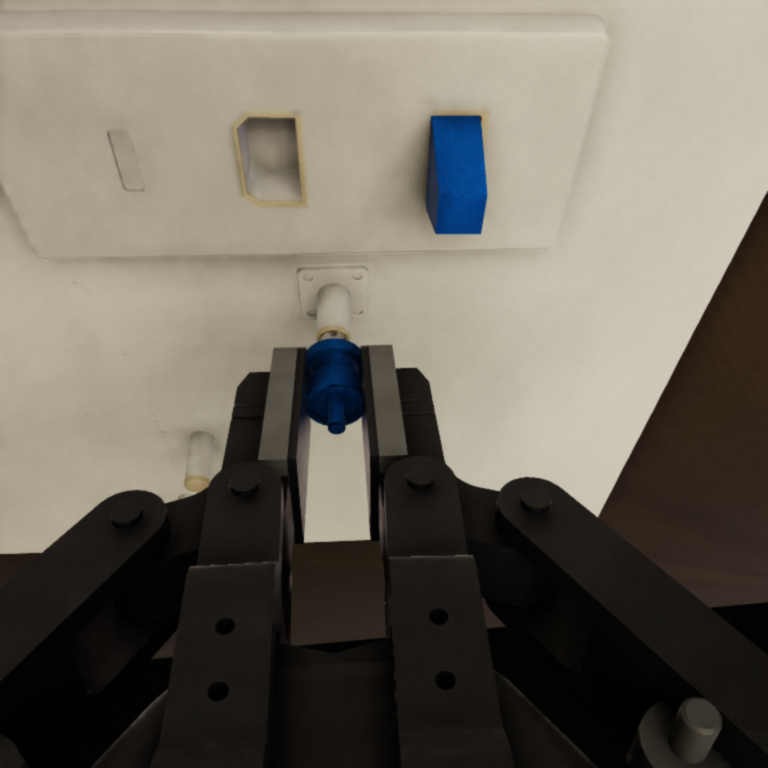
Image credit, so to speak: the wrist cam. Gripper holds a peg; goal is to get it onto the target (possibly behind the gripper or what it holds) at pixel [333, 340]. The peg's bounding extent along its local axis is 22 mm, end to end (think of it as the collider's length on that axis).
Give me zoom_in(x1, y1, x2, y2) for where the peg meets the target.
zoom_in(250, 260, 450, 460)
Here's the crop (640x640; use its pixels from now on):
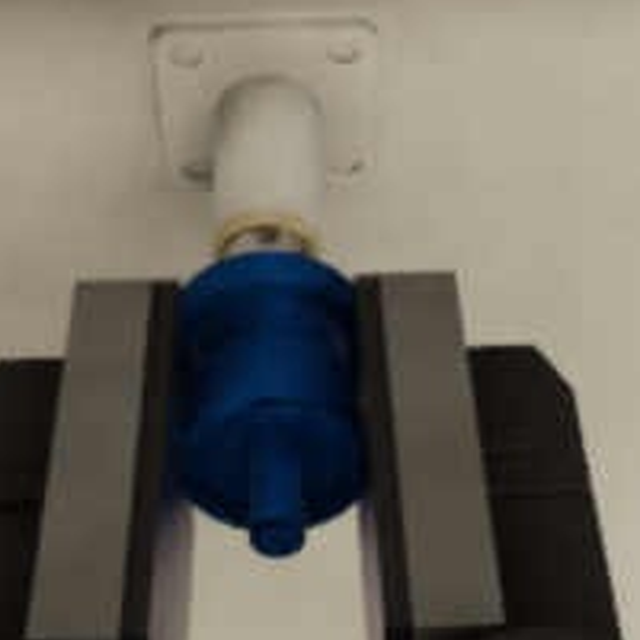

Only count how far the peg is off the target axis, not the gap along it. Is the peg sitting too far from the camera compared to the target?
No

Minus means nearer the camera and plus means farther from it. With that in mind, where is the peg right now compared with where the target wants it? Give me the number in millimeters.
-4.7 mm

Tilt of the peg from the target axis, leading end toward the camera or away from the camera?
Away

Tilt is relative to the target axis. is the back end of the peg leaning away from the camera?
no

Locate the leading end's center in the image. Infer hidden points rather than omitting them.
(269, 320)

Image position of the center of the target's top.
(267, 258)

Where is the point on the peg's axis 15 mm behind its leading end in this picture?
(272, 468)

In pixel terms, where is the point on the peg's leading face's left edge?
(169, 322)

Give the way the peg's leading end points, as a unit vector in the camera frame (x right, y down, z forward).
[-0.06, -0.68, 0.73]

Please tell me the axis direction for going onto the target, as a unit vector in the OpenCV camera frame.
[-0.05, -0.78, 0.62]

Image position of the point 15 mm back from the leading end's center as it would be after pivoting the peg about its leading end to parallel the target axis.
(272, 492)

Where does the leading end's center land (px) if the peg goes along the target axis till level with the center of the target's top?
(267, 215)
